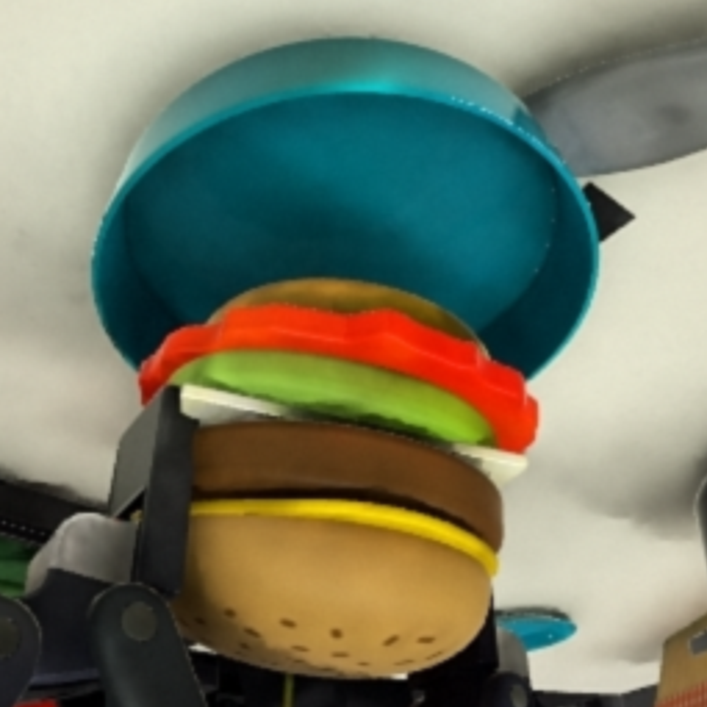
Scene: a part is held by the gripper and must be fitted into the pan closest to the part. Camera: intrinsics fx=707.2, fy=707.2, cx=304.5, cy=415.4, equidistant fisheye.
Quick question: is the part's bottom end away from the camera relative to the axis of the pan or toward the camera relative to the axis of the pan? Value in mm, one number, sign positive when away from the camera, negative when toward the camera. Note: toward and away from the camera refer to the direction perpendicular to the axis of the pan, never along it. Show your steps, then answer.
Leading end at [345, 358], pan at [348, 307]
Gap along the axis ≈ 14.5 mm
Pushed straight in, it lands at [342, 307]
Its miss has a component of 0.4 px toward the camera
Scale that way ≈ 2.96 px/mm
Offset = 0.4 / 2.96 = 0.1 mm
So: -0.1
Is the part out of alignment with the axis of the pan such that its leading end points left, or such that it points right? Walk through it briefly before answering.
Leading end at [345, 358]
50 mm back along its center line: [316, 593]
If it were straight, that would be at [358, 585]
The difference has a component of 43.3 px left
At about 5.55 px/mm, that's 43.3 / 5.55 = 7.8 mm
Its rear end leans asin(7.8 / 50) = 9° that way, so its leading end points right
So: right
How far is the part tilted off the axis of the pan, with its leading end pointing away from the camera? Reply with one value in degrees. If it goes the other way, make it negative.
-7
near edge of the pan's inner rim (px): [333, 91]
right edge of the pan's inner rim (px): [587, 296]
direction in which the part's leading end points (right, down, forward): [0.13, -0.90, 0.42]
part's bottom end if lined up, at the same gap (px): [352, 358]
